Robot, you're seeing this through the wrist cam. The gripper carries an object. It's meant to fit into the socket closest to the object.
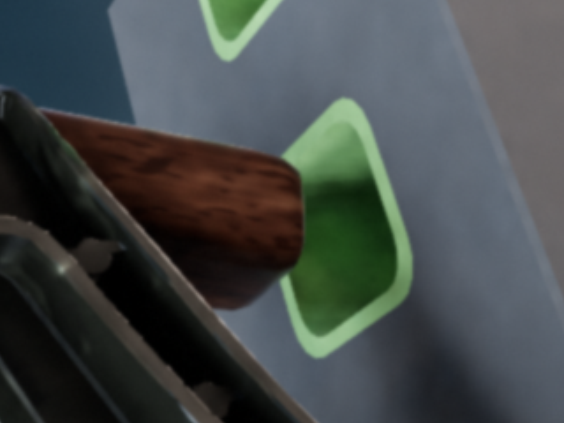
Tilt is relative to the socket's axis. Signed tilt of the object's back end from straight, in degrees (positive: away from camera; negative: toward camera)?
+6°
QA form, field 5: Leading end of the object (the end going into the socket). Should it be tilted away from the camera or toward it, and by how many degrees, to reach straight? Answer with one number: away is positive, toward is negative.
6°
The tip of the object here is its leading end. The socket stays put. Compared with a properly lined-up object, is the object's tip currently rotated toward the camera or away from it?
The tip is rotated 6° toward the camera.
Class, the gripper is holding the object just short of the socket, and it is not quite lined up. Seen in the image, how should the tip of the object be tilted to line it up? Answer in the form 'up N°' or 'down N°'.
up 15°
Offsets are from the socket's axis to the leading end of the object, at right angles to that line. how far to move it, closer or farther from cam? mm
farther, 6.8 mm
